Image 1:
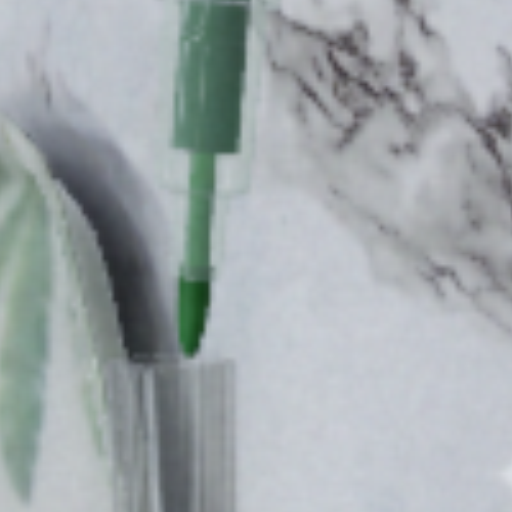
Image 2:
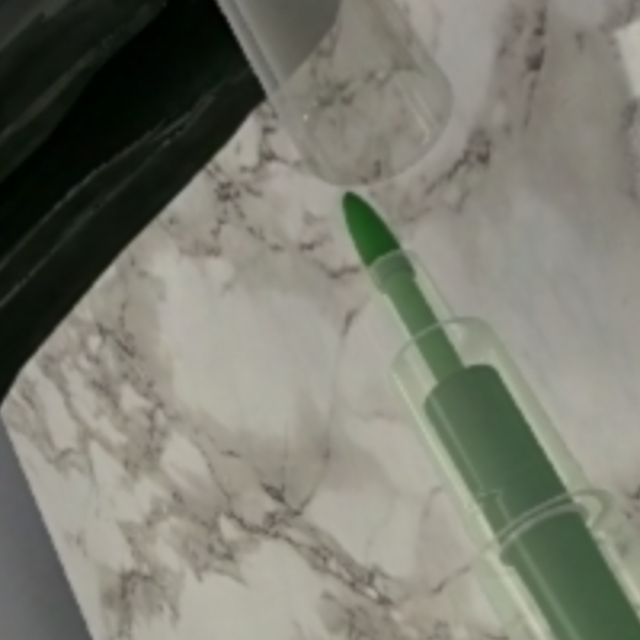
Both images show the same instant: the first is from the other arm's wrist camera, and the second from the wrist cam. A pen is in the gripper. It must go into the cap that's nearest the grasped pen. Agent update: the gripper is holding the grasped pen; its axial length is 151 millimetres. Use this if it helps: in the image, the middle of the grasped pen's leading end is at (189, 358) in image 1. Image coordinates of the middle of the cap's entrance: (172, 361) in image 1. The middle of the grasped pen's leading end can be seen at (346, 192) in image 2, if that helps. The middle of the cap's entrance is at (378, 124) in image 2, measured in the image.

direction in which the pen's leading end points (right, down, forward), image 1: [-0.09, 0.98, 0.18]
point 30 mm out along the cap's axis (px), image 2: (600, 495)
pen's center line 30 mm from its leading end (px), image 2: (567, 576)
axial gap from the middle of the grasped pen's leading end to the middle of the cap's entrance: 1 mm
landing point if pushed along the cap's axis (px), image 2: (342, 185)
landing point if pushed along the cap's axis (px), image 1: (189, 366)

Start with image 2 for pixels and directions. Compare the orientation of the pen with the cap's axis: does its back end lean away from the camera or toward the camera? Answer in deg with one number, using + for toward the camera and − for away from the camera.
-5.7

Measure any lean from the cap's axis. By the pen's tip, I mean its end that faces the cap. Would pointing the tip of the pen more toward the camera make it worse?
Yes

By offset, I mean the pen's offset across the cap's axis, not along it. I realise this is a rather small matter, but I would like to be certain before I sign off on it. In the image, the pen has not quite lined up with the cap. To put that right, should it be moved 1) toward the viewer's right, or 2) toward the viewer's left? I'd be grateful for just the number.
1

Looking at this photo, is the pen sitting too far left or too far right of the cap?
It's sitting too far left.

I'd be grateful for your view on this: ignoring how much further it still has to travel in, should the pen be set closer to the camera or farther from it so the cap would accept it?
closer

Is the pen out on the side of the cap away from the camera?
Yes

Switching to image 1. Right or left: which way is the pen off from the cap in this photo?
It's off to the right.

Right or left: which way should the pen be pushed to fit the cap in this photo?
It should be pushed to the left.
